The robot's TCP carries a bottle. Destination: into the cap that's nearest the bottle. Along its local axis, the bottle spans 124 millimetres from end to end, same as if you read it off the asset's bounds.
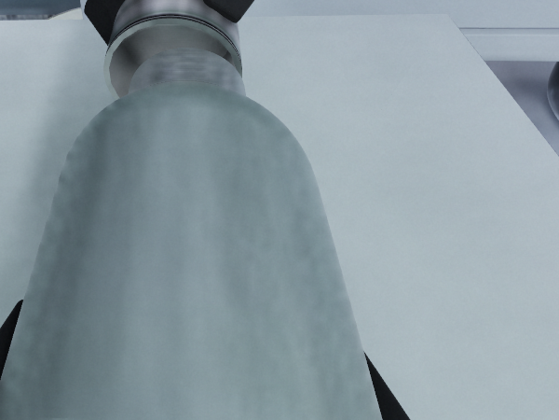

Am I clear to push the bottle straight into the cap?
Not yet. Swing the bottle's tail end 4° away from the viewer, pivoting on its leading end. Shift the bottle 5.8 mm to the left and 3.3 mm toward the viewer. Then slide it straight in.
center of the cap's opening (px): [171, 76]
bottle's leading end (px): [186, 96]
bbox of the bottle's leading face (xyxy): [128, 47, 245, 139]
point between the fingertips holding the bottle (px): [179, 325]
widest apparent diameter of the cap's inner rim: 127 px
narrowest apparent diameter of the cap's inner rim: 97 px
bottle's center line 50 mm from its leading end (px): [184, 207]
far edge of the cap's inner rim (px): [169, 121]
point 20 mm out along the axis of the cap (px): [168, 114]
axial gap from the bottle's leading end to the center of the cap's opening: 6.9 mm
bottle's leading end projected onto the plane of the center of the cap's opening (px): [186, 83]
